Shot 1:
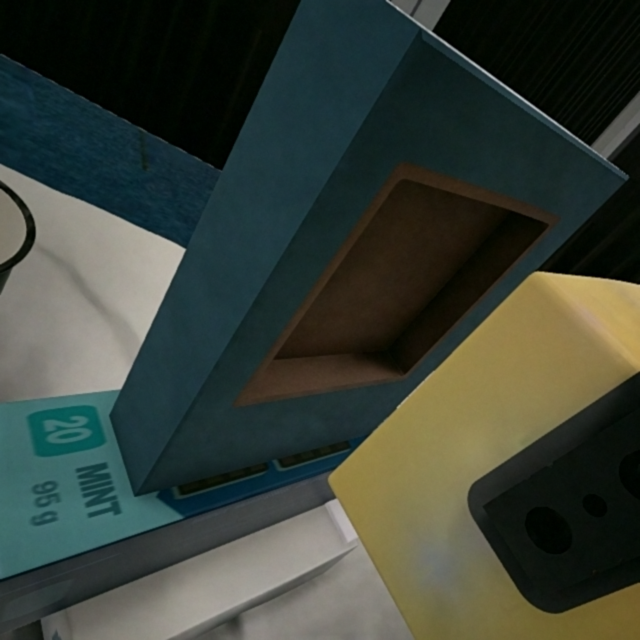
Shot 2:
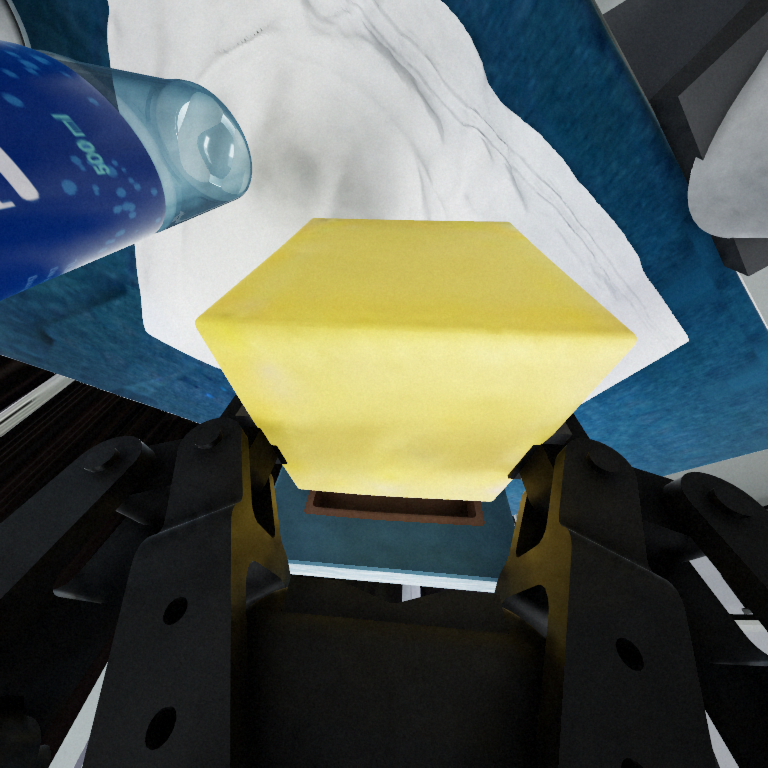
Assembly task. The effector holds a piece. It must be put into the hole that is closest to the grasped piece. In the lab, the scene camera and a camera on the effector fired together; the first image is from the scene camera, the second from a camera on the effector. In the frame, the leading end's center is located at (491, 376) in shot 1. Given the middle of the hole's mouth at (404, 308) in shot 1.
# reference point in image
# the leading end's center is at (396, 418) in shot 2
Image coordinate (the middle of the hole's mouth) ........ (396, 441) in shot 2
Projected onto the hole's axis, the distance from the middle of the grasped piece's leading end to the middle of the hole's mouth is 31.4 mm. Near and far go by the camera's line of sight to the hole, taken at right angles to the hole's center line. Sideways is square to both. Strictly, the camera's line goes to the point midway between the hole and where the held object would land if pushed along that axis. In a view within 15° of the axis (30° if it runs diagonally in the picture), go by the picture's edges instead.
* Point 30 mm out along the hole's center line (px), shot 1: (467, 389)
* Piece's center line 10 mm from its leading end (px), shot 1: (517, 408)
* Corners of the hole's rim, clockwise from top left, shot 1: (403, 173), (551, 223), (404, 375), (243, 399)
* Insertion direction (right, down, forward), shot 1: [-0.47, -0.73, 0.49]
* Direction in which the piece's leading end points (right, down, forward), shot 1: [-0.47, -0.73, 0.49]
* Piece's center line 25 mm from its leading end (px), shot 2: (399, 379)
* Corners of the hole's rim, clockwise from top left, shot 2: (342, 389), (455, 395), (477, 519), (311, 507)
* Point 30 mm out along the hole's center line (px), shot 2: (397, 407)
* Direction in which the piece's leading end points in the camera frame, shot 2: [0.00, 0.70, 0.71]
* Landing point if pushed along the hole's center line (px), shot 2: (395, 453)
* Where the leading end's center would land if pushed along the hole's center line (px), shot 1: (420, 289)
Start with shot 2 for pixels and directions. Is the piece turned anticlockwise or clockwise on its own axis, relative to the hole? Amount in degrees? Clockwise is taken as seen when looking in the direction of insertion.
0 degrees
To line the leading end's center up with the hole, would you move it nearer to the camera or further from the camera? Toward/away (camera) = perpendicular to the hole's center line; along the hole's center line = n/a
Further
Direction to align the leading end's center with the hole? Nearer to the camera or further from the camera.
Further
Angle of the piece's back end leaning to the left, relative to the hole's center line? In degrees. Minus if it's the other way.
0
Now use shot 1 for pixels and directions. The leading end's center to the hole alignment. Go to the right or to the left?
Left
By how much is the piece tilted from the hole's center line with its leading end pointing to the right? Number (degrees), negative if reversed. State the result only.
0
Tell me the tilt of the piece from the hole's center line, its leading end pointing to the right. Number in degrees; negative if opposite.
0
